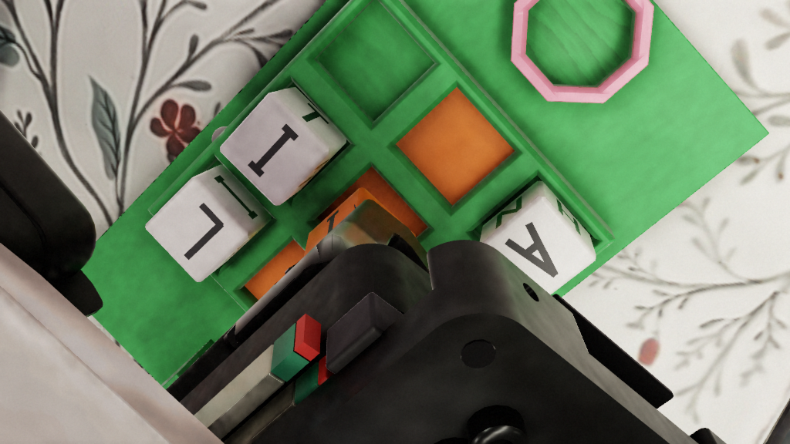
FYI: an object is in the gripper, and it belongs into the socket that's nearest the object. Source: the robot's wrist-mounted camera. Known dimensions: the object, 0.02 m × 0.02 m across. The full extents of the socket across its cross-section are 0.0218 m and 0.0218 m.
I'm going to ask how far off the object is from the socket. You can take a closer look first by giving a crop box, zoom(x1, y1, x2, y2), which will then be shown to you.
zoom(230, 120, 440, 330)
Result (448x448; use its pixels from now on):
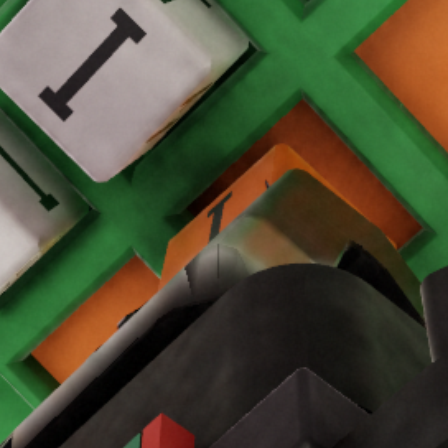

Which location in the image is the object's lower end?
(283, 244)

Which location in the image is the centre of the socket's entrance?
(297, 225)

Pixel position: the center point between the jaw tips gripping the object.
(267, 277)

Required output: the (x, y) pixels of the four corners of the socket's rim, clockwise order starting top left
(164, 217), (299, 90), (433, 234), (295, 355)

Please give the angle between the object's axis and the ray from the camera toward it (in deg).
28.4 deg

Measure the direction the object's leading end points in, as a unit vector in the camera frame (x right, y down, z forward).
[0.01, -0.46, 0.89]

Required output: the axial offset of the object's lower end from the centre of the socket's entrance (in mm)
4.3 mm

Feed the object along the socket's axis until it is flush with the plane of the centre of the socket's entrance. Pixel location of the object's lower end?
(290, 235)

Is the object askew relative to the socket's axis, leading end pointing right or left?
left

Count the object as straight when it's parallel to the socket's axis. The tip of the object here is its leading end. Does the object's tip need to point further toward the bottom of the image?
Yes

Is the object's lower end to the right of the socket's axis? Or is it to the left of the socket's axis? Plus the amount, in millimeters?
left, 1.0 mm

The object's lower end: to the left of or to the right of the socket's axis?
left

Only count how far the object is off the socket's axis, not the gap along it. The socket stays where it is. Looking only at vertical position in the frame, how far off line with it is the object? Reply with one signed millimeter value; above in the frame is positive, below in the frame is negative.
-1.2 mm
